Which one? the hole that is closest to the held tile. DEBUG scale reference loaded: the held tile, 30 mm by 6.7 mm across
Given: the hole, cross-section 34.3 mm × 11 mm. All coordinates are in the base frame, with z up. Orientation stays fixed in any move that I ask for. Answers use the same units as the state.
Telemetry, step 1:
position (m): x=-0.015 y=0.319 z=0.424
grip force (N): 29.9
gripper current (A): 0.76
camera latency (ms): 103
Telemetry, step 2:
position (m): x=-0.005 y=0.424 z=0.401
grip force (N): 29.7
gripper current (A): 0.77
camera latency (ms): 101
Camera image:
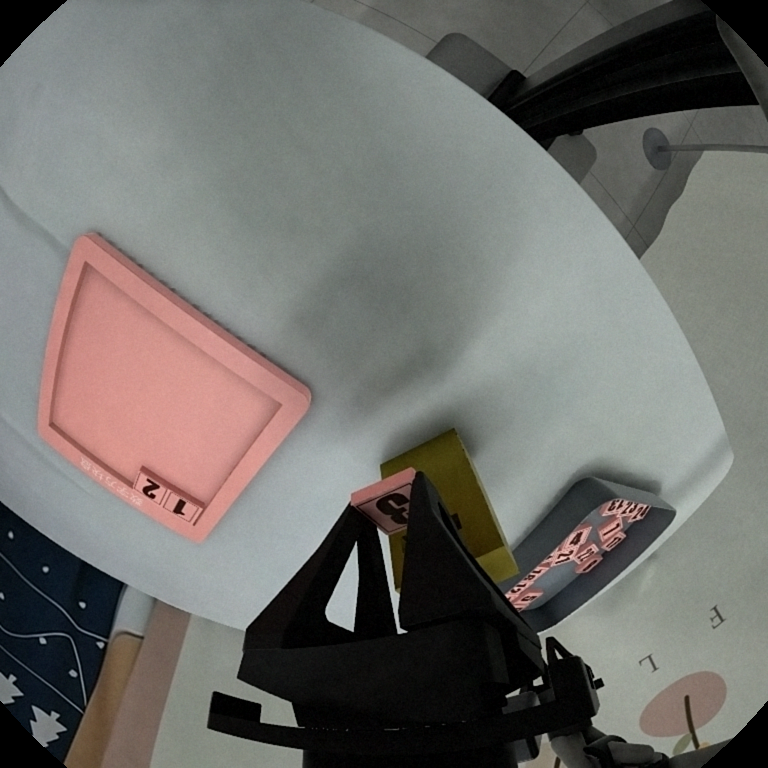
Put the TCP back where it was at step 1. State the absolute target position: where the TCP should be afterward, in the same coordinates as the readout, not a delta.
x=-0.015 y=0.319 z=0.424
